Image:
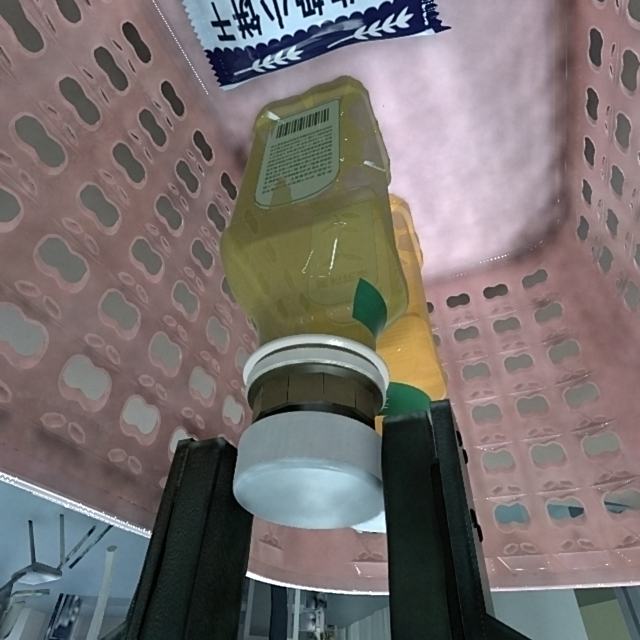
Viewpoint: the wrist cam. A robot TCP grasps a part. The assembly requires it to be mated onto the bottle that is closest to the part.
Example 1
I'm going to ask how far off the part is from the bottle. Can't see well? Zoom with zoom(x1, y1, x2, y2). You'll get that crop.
zoom(200, 350, 410, 560)
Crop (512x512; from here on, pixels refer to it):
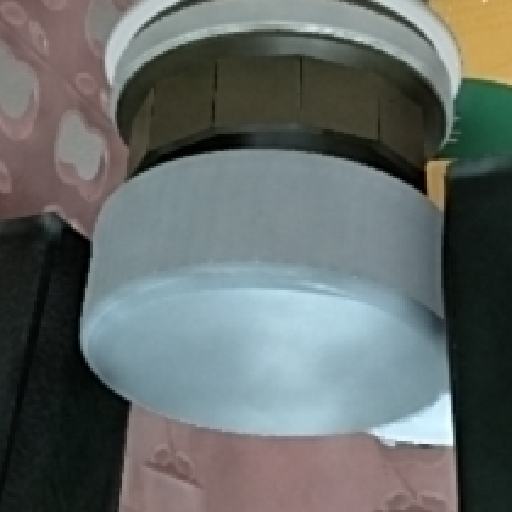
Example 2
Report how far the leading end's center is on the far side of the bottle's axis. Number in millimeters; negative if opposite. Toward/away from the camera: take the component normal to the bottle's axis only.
1.7
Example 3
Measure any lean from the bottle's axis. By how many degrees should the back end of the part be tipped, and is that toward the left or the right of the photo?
2°, toward the right.
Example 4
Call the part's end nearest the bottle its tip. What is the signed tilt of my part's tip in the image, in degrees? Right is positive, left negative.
2°
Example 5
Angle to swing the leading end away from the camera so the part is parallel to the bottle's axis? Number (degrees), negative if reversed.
-5
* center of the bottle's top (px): x=278, y=200
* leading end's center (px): x=276, y=249
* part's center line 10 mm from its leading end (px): x=270, y=340
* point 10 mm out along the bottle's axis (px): x=274, y=290
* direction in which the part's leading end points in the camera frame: [0.05, -0.70, 0.71]
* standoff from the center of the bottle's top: 4.9 mm
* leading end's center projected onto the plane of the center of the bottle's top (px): x=278, y=207
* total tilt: 5°
